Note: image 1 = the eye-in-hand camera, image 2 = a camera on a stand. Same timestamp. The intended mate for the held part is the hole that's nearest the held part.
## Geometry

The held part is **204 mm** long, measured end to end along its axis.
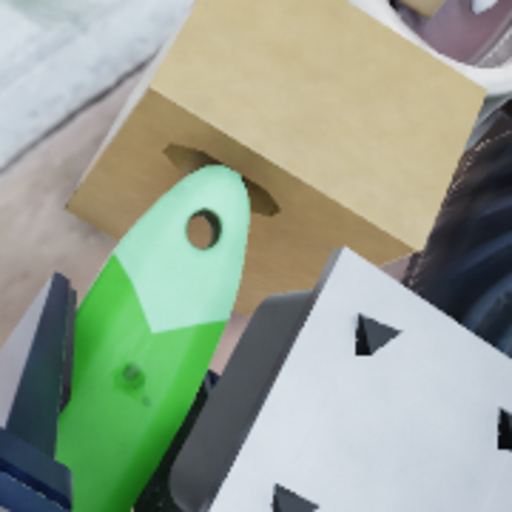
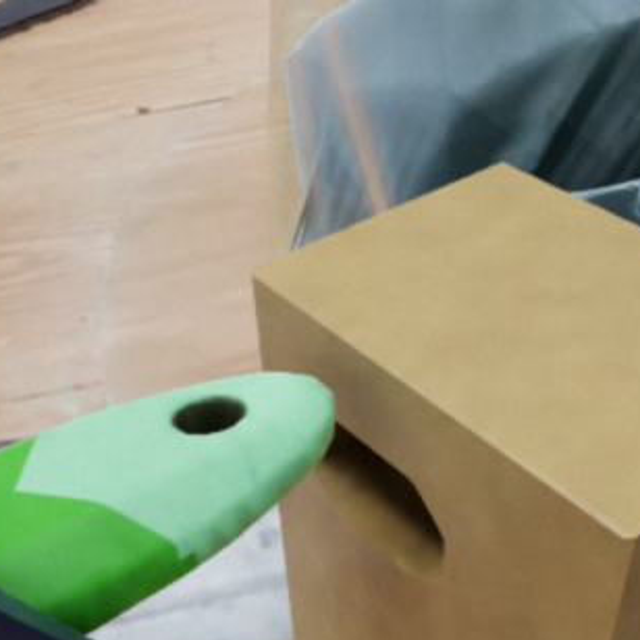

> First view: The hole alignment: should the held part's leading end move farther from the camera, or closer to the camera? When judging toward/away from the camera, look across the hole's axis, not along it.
farther
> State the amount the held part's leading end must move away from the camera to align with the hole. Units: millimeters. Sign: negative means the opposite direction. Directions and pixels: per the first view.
17.2
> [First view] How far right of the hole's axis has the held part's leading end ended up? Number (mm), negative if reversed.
0.4
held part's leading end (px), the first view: (229, 171)
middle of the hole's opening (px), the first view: (221, 180)
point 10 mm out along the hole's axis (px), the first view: (203, 217)
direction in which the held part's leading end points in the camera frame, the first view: [0.45, -0.82, 0.37]
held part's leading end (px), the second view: (325, 397)
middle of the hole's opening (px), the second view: (372, 498)
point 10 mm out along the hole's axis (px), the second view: (310, 530)
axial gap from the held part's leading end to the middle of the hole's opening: 4.8 mm
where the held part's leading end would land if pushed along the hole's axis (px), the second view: (357, 381)
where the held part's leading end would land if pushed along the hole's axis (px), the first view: (238, 152)
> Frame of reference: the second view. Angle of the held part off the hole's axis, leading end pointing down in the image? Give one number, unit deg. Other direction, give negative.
-0.4
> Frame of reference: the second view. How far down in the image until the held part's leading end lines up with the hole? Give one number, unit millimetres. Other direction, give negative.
14.0
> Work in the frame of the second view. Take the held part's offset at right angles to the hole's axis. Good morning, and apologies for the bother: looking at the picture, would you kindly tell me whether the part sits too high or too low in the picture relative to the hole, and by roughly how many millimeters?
Too high, by 14.0 mm
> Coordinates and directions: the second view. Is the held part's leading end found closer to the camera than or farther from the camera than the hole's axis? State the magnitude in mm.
10.0 mm closer
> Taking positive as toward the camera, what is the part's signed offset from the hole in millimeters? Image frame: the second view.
+10.0 mm
